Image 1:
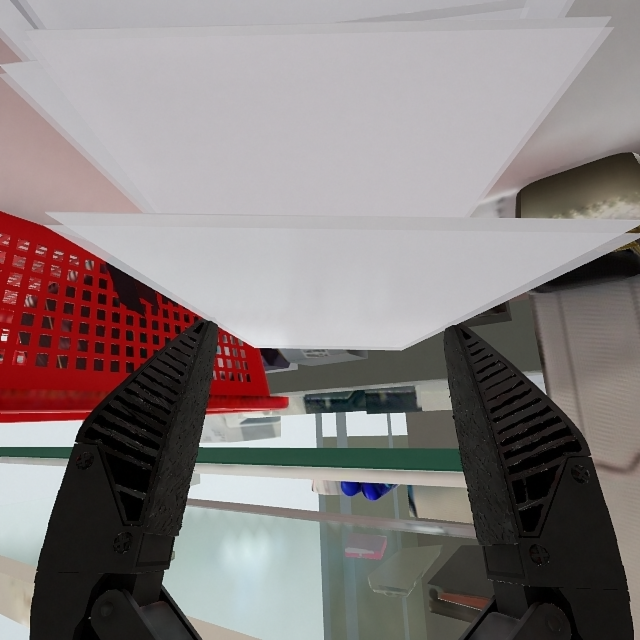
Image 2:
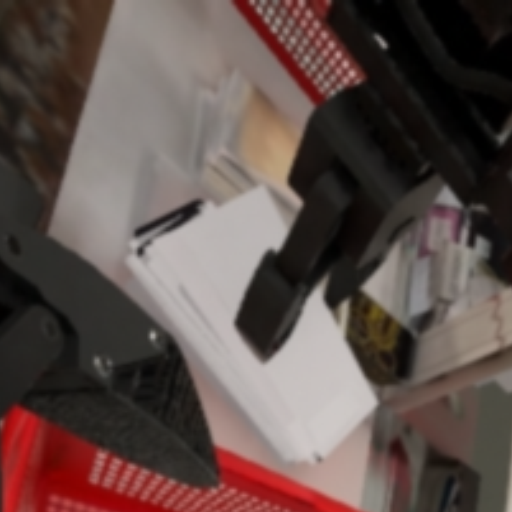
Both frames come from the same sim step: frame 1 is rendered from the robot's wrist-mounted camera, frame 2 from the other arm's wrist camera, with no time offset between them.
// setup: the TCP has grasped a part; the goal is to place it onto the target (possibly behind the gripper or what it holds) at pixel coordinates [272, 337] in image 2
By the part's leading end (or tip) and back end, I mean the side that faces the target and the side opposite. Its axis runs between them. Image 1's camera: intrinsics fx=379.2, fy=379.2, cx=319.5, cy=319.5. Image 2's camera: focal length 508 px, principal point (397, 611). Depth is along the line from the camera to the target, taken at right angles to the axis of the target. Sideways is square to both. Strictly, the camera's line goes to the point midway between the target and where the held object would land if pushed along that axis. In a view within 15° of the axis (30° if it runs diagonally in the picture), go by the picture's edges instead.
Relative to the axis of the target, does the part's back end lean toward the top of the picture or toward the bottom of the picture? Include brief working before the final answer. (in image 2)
Leading end at (294, 331)
10 mm back along its center line: (301, 327)
If it were straight, that would be at (301, 326)
The difference has a component of 1.1 px toward the bottom of the picture
At about 1.49 px/mm, that's 1.1 / 1.49 = 0.7 mm
Its back end leans asin(0.7 / 10) = 4° that way, so its leading end points toward the top of the picture
Answer: down
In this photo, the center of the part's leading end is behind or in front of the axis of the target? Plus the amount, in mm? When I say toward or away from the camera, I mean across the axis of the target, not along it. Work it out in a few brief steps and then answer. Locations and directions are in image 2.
Image 2: leading end at (294, 331), target at (272, 337)
Image 1: leading end at (331, 320), target at (318, 264)
Let g be the gap along the axis, d the offset away from image 2's camera, and s the offset downward in image 2
s ≈ 5.7 mm
In image 2 it looks 16.3 mm out along the axis: 0.67 g + 0.74 d - 0.01 s = 16.3
In image 1 it looks 20.7 mm out along the axis: 0.92 g + 0.01 d + 0.39 s = 20.7
Solving: g = 20.0 mm, d = 4.0 mm
Answer: 4.0 mm behind
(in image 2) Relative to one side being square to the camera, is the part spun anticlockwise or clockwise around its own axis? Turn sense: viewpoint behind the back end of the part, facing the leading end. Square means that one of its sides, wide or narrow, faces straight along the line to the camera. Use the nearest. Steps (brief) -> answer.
Across its leading end, its midline runs from (221, 205) to (351, 430)
Square to the camera, that would run from (231, 201) to (344, 436)
So it's rolled about 6° anticlockwise
Answer: anticlockwise
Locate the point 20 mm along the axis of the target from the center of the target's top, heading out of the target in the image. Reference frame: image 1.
(321, 316)
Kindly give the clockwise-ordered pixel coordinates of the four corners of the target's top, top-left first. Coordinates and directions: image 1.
(18, 39), (618, 24), (391, 319), (243, 325)
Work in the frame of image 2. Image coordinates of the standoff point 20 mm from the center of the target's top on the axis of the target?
(286, 326)
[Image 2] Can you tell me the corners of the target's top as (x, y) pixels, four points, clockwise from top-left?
(151, 238), (236, 200), (360, 408), (306, 460)
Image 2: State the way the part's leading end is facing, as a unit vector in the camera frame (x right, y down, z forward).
[-0.72, -0.07, 0.69]
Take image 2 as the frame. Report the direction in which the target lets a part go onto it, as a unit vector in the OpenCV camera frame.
[-0.72, 0.02, 0.70]
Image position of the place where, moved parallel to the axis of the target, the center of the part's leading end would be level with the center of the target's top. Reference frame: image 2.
(280, 341)
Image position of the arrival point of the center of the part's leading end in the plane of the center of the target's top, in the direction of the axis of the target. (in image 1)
(328, 269)
